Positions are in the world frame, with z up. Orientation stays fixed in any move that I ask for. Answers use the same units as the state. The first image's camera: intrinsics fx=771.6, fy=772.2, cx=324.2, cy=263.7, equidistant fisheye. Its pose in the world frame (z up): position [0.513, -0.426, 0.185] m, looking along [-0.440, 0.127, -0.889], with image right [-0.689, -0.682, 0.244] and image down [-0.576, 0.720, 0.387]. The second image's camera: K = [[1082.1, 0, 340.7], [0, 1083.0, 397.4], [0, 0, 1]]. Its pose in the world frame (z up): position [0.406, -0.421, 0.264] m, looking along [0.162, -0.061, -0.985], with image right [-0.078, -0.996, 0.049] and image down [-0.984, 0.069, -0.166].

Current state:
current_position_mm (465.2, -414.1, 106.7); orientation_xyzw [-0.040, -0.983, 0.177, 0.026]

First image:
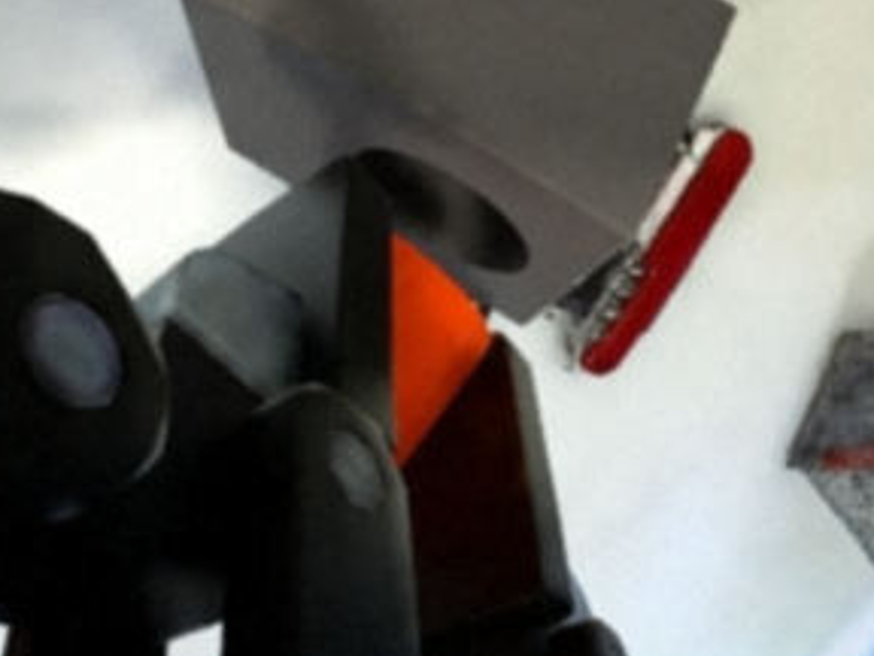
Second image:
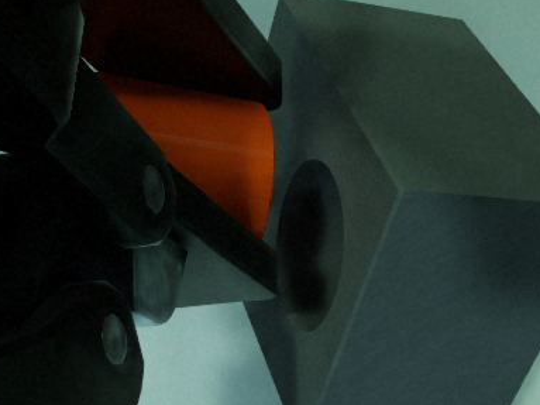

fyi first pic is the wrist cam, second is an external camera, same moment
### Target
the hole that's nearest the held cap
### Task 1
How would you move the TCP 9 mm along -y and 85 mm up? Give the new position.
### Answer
(465.2, -423.1, 191.7)

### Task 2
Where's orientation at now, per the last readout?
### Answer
[-0.040, -0.983, 0.177, 0.026]
